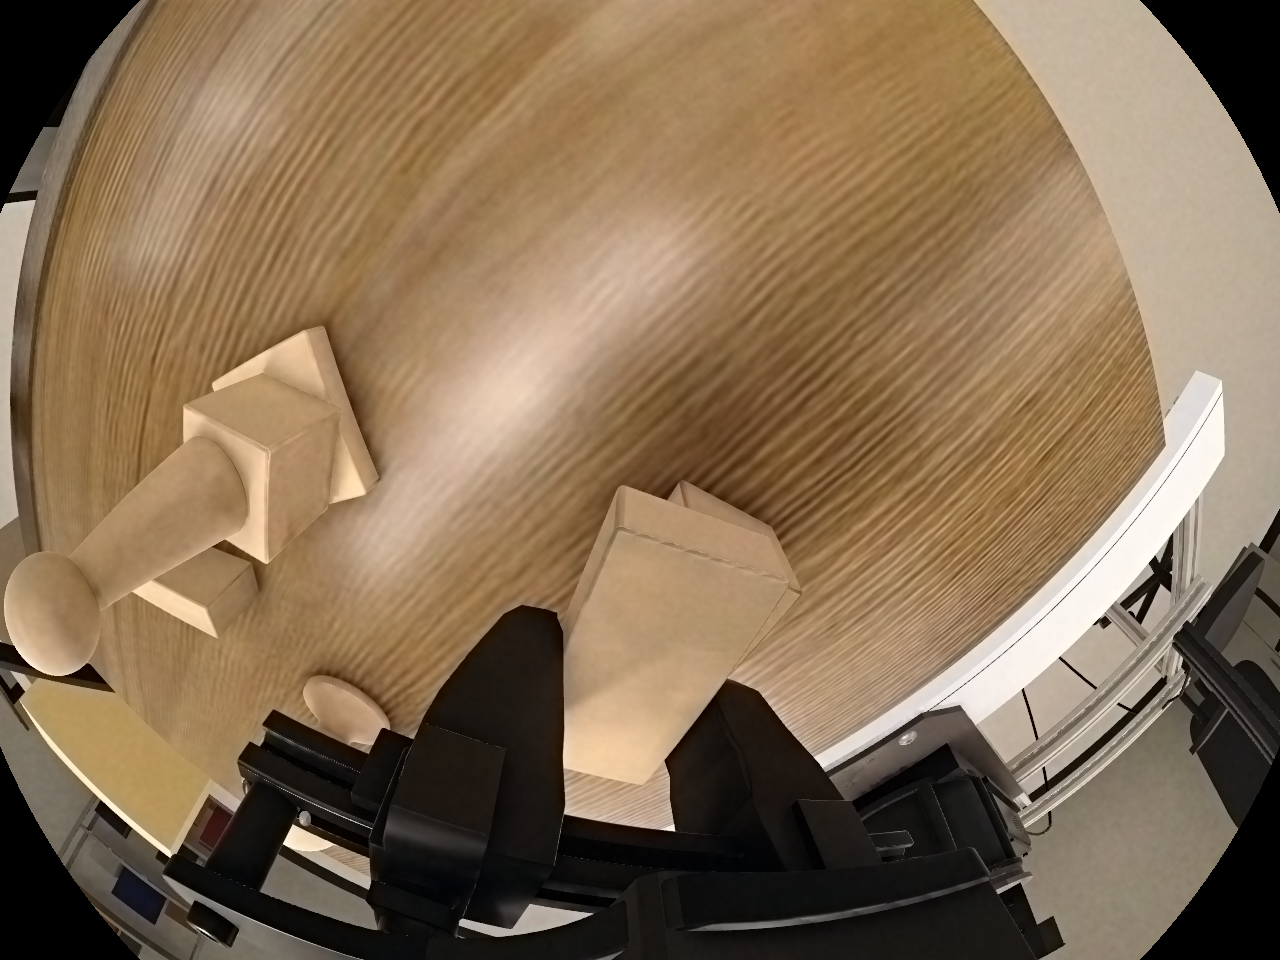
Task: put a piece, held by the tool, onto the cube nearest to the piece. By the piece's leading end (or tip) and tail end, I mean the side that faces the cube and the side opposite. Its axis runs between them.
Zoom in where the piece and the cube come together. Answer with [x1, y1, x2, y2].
[350, 300, 930, 880]
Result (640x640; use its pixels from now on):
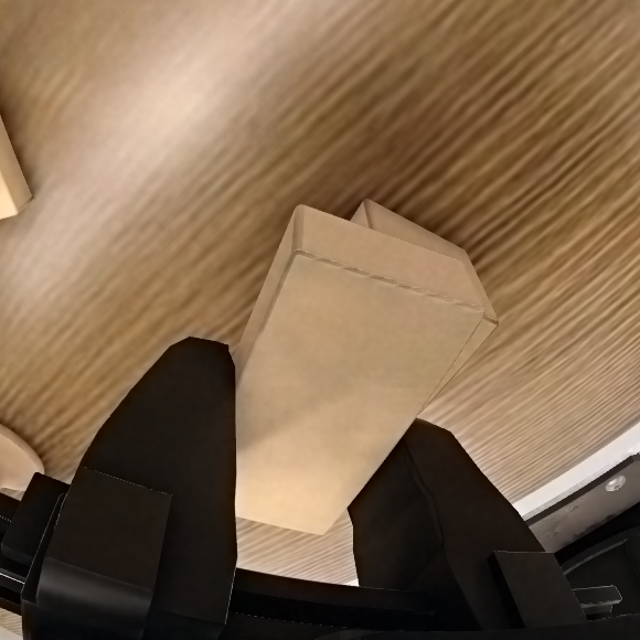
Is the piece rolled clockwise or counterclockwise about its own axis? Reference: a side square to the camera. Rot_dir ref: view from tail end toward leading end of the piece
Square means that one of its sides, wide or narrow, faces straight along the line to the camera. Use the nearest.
Clockwise
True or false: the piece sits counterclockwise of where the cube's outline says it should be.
True.
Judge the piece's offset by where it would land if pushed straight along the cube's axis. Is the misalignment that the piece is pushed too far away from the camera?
No
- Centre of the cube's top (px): (402, 352)
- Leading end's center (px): (312, 374)
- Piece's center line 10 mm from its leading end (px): (313, 414)
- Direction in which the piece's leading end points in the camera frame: [-0.02, -0.40, 0.92]
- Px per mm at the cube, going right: 5.0
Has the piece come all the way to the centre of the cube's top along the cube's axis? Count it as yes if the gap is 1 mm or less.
No
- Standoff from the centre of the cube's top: 10.4 mm
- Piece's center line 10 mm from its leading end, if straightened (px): (312, 415)
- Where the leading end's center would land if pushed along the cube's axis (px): (312, 337)
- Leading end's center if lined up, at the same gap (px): (409, 388)
